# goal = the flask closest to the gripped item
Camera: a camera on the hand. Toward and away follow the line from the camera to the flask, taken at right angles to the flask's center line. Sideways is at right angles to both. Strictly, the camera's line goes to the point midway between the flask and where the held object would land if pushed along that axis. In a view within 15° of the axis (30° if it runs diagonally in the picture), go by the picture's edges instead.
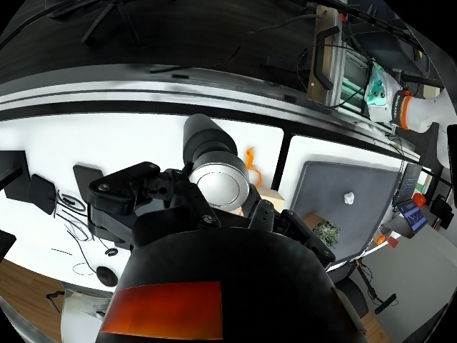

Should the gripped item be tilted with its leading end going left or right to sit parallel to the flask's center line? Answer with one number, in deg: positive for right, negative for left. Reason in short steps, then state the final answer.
Leading end at [219, 176]
20 mm back along its center line: [217, 189]
If it were straight, that would be at [223, 186]
The difference has a component of 7.0 px left
At about 1.14 px/mm, that's 7.0 / 1.14 = 6.1 mm
Its back end leans asin(6.1 / 20) = 18° that way, so its leading end points right
=> -18
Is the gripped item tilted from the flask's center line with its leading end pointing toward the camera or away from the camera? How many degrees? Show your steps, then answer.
Leading end at [219, 176]
20 mm back along its center line: [217, 189]
If it were straight, that would be at [223, 186]
The difference has a component of 1.3 px away from the camera
At about 0.99 px/mm, that's 1.3 / 0.99 = 1.3 mm
Its back end leans asin(1.3 / 20) = 4° that way, so its leading end points toward the camera
=> Toward, 4 degrees
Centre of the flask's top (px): [216, 168]
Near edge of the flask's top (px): [207, 148]
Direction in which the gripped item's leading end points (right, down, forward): [0.04, -0.54, 0.84]
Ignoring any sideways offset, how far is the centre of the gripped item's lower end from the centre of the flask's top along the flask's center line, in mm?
Hard to tell from this far: roughly 6 to 26 mm. A closer look would help.
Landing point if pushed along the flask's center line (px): [215, 168]
